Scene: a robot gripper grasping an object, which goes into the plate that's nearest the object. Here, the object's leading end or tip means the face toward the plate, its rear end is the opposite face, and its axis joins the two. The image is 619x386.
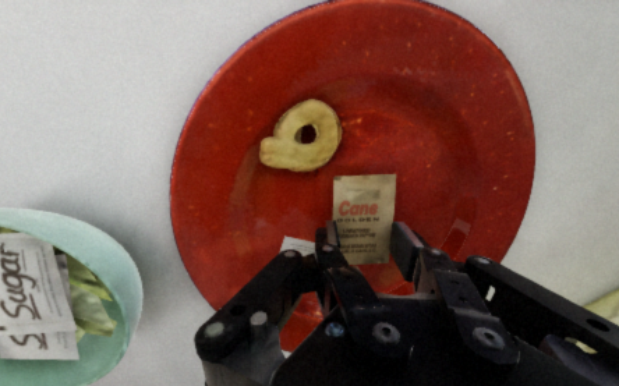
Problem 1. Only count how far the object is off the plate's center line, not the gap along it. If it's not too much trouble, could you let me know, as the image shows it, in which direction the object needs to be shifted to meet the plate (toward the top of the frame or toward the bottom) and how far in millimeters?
Toward the bottom of the frame, 9 mm
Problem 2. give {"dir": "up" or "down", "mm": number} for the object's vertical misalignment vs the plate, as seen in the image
{"dir": "up", "mm": 9}
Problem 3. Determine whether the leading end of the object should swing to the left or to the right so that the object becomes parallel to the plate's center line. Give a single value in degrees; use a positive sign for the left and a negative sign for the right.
10.6
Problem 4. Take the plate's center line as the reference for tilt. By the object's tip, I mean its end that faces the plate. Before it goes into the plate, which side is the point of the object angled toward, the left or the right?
It's angled toward the right.
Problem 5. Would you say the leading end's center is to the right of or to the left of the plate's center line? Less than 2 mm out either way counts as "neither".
left
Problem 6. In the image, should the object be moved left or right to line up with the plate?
Right
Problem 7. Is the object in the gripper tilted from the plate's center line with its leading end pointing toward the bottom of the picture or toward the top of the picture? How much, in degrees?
down, 8.6°
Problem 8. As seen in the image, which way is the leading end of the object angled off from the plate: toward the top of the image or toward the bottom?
bottom
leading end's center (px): (362, 221)
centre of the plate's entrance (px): (363, 227)
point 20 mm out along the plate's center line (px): (374, 239)
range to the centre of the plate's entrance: 17.5 cm
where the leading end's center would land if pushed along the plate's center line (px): (357, 216)
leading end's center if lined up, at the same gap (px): (368, 232)
